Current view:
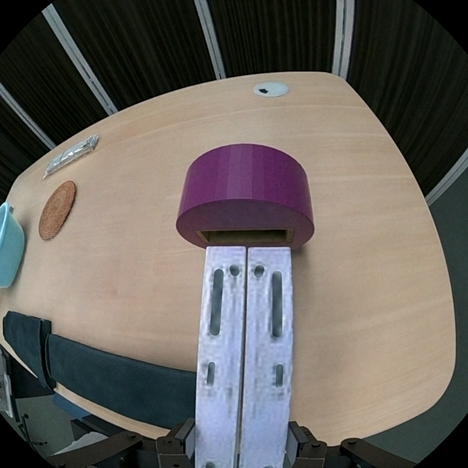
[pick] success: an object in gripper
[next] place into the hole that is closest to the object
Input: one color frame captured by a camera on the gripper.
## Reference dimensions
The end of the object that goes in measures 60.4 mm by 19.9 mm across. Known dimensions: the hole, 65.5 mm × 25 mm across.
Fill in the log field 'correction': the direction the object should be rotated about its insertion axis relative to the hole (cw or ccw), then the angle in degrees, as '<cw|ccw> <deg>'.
ccw 7
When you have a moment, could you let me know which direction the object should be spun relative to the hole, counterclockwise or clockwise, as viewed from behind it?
Counterclockwise
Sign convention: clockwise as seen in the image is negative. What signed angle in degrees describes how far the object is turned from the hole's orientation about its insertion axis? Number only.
-7
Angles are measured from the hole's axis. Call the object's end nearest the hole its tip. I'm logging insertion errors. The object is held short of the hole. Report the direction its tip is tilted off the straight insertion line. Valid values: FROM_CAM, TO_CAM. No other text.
FROM_CAM
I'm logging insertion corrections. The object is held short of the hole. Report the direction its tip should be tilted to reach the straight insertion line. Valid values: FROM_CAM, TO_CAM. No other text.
TO_CAM
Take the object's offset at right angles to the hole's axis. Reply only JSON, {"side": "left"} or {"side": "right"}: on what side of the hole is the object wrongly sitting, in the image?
{"side": "right"}
